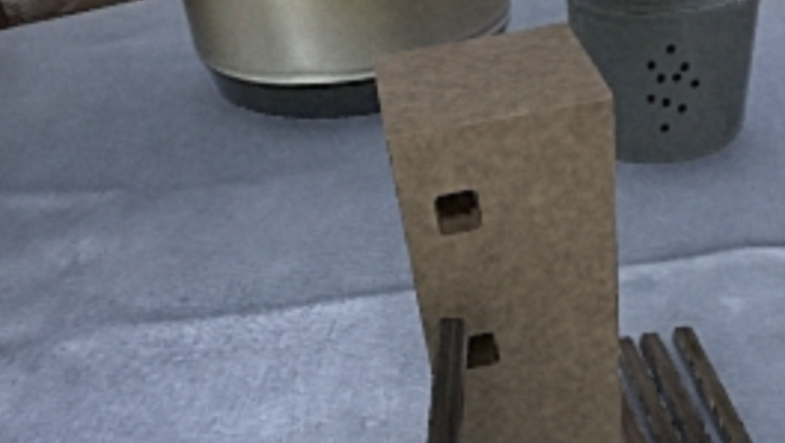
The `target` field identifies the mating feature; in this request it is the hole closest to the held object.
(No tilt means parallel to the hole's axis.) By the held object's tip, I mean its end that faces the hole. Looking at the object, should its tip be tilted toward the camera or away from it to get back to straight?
away
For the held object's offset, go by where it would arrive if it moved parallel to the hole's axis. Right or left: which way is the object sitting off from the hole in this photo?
left
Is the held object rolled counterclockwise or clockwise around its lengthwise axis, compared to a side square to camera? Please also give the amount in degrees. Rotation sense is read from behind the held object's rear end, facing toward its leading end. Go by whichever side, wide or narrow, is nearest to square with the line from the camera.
Hard to tell from this view: probably between 9° clockwise and 20° counterclockwise. A closer look or another angle would help.
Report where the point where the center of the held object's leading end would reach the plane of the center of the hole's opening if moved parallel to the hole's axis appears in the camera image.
(451, 316)
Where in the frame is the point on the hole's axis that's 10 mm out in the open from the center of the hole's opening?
(485, 379)
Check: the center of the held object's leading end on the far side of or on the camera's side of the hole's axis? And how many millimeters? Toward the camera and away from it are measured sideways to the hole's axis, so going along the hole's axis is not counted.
Camera's side, 10 mm
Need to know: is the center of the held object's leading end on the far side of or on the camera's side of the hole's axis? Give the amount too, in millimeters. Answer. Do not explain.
Camera's side, 10 mm
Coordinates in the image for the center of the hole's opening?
(478, 350)
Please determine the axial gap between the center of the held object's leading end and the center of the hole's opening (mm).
3 mm
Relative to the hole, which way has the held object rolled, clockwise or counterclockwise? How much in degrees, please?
Unclear from this view: probably between 29° clockwise and 0°. A closer look or another angle would help.
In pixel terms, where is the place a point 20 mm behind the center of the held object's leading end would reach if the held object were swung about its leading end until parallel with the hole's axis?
(466, 385)
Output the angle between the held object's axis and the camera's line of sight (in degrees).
47°
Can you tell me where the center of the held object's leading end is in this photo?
(453, 324)
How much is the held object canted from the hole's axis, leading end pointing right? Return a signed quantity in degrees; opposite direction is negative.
13
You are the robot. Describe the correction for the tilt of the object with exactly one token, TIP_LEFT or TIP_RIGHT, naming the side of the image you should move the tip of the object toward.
TIP_LEFT
